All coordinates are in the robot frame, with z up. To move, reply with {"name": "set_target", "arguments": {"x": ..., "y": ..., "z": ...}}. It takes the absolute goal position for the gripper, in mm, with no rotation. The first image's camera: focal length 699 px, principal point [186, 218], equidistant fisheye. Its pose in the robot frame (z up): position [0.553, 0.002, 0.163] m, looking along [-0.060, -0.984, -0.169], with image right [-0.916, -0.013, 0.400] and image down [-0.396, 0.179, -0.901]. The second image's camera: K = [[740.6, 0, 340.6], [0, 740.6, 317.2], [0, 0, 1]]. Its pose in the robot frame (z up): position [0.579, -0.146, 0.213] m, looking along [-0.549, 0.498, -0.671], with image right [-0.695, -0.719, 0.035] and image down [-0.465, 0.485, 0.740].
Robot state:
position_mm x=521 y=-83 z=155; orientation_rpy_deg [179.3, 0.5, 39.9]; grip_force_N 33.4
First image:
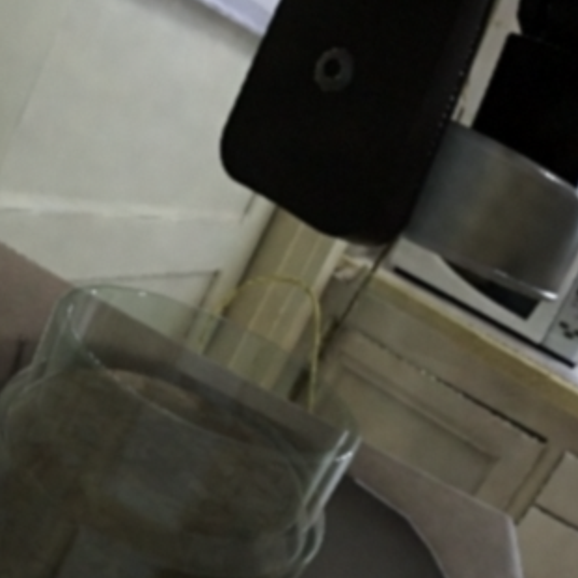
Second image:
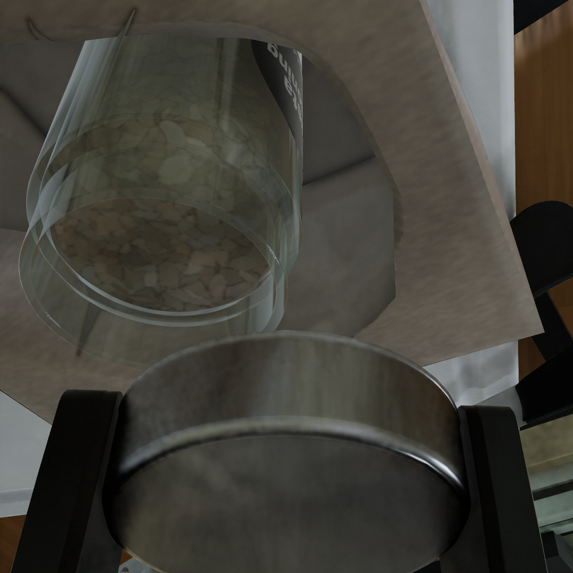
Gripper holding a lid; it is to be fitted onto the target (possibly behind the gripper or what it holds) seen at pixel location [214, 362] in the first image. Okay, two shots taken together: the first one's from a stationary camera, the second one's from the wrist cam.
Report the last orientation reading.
[179.3, 0.5, 39.9]
